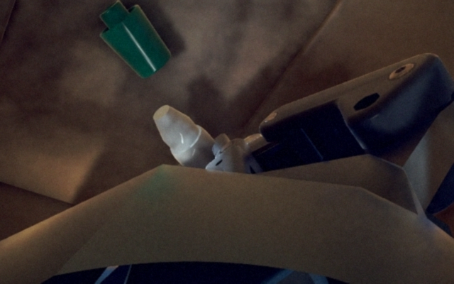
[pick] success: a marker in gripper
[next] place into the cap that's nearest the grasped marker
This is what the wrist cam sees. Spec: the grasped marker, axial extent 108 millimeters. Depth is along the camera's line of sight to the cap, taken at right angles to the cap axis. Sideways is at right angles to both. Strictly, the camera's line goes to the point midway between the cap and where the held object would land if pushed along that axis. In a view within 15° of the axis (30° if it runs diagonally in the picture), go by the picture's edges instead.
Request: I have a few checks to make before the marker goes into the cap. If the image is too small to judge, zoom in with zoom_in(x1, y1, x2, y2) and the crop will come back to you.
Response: zoom_in(40, 20, 230, 210)
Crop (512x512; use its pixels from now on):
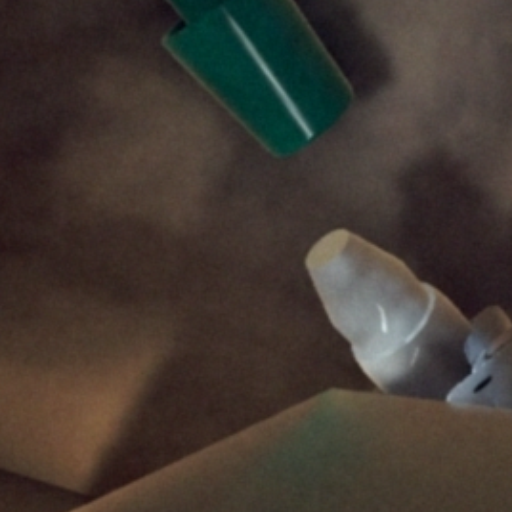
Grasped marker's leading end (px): (326, 248)
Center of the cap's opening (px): (313, 123)
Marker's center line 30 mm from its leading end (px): (440, 371)
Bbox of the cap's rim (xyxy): [277, 93, 351, 154]
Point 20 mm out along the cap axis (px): (391, 217)
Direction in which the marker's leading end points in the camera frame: [-0.52, -0.63, -0.58]
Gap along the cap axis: 11.5 mm
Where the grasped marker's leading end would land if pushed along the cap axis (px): (275, 190)
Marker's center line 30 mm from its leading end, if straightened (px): (443, 380)
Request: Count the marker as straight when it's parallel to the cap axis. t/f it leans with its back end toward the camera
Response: false
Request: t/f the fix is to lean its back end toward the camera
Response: true
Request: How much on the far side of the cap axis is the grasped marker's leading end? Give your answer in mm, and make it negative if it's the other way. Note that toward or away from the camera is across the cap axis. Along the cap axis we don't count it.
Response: -15.4
